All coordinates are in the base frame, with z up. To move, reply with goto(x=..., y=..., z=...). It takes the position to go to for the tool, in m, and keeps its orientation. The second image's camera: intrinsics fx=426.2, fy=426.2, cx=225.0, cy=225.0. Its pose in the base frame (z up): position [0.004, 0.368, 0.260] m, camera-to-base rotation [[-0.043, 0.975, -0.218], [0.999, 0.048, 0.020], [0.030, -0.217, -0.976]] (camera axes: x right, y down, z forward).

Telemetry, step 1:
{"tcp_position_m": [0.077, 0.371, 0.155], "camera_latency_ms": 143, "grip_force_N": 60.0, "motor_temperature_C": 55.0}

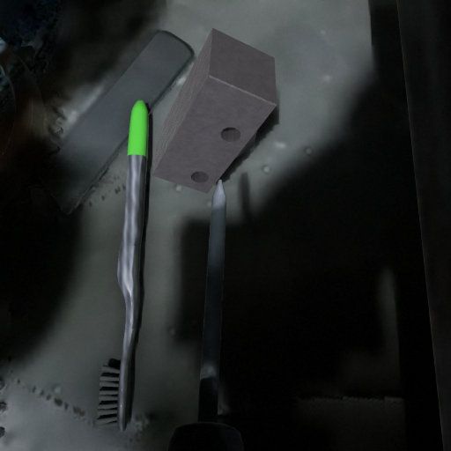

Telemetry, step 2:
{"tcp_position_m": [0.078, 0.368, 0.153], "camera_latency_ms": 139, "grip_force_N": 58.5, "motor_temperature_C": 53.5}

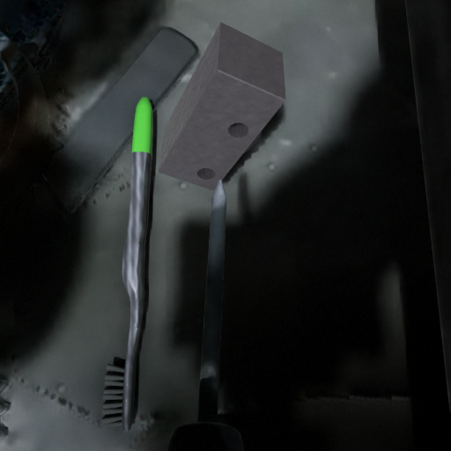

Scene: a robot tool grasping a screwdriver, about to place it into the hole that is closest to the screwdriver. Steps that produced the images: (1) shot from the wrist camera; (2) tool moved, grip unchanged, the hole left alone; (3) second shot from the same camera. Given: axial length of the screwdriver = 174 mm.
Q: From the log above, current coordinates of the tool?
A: [0.078, 0.368, 0.153]
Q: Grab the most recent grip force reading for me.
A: 58.5 N
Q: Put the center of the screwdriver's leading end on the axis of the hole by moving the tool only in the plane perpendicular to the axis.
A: goto(x=0.079, y=0.374, z=0.151)
